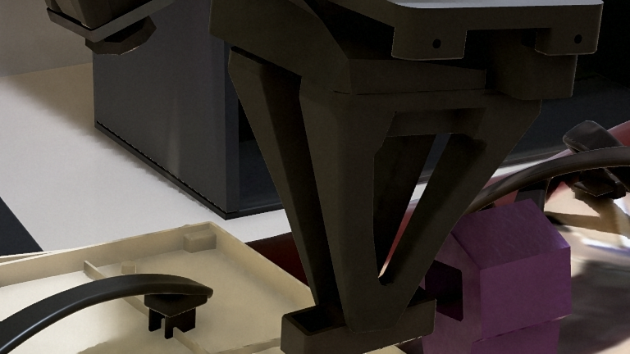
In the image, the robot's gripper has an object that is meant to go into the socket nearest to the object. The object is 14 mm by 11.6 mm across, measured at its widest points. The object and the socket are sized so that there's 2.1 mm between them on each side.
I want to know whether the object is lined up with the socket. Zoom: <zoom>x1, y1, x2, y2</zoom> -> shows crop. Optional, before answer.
<zoom>290, 104, 540, 354</zoom>
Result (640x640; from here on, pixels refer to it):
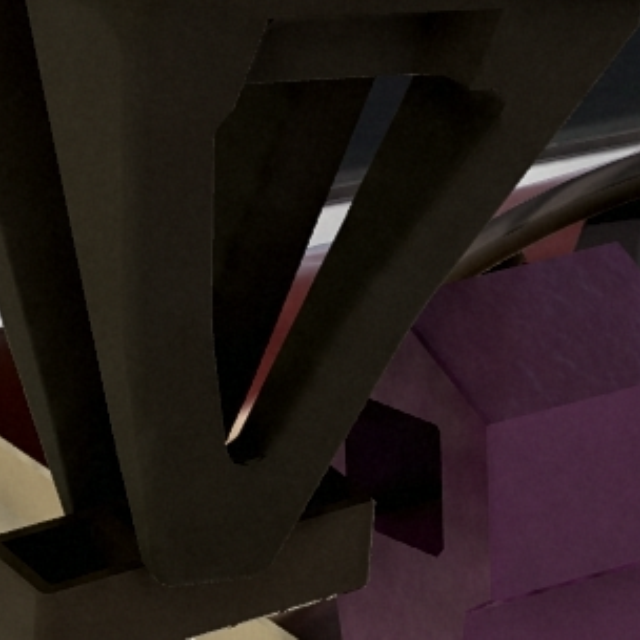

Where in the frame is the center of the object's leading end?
[340, 517]

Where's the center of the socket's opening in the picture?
[393, 473]

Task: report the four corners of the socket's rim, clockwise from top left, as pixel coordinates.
[343, 387], [440, 426], [444, 560], [347, 519]

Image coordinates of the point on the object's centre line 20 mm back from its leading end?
[190, 561]

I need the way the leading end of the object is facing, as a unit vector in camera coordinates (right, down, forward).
[0.84, -0.21, 0.50]

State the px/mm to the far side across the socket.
5.0

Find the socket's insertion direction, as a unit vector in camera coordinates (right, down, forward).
[0.83, -0.19, 0.52]

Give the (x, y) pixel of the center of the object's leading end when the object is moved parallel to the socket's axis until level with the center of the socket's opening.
[406, 499]

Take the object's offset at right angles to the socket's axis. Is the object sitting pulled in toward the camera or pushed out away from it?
Pulled in toward the camera, 1.2 mm.

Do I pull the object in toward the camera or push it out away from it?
Push it out away from the camera, 1.2 mm.

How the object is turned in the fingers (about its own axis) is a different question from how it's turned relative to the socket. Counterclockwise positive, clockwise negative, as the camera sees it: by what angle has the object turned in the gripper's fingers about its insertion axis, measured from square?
-8°

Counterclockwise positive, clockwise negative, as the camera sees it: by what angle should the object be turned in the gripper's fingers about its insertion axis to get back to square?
8°

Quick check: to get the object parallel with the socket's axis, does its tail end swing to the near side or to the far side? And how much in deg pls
1 degree to the near side

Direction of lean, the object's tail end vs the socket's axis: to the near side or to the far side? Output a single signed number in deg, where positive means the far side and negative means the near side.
1

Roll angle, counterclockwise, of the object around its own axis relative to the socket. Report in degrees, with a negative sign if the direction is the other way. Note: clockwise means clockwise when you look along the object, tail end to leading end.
-12

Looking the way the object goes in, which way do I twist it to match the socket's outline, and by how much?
Counterclockwise, 12°
